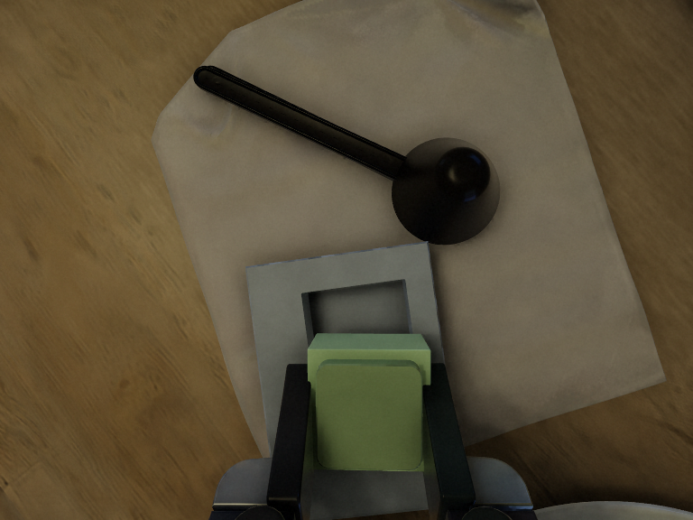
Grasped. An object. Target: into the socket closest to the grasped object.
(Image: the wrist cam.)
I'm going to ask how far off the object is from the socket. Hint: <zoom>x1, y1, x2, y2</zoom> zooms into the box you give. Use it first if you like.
<zoom>130, 120, 530, 520</zoom>
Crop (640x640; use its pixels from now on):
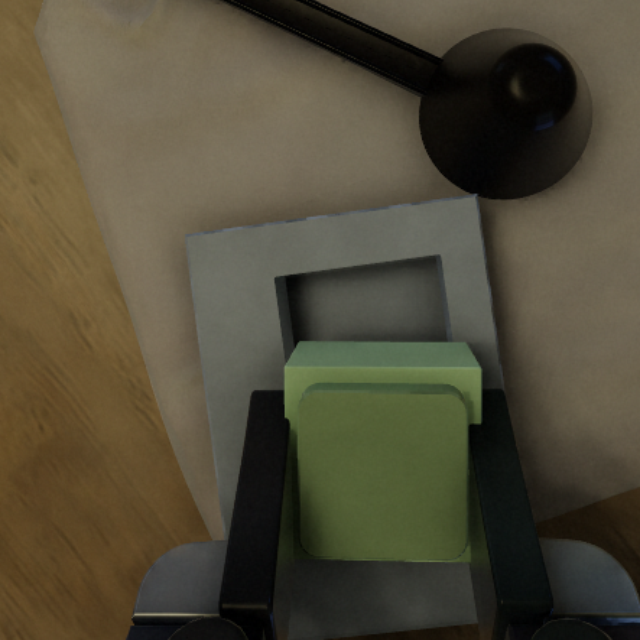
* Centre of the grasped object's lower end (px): [382, 424]
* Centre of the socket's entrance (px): [368, 349]
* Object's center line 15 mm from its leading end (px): [382, 454]
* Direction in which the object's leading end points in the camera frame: [0.05, -0.03, 1.00]

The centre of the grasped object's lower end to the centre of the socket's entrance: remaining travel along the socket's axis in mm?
Can't tell exactly from nearly end-on: about 0 to 11 mm. A side view would help.
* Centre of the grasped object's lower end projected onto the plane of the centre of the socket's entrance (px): [382, 418]
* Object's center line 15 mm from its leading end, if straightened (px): [382, 449]
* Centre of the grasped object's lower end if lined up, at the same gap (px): [367, 353]

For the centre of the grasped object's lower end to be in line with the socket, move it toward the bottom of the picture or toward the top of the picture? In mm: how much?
13.5 mm up

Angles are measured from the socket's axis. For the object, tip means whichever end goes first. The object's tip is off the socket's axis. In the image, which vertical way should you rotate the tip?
Down

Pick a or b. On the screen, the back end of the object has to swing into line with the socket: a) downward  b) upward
b

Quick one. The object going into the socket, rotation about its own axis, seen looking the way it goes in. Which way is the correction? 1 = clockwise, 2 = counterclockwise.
2

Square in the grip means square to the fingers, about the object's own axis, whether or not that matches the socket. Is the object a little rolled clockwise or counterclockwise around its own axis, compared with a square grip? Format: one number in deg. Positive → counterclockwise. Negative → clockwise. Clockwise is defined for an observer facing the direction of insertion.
-1
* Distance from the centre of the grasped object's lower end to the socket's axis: 13.7 mm
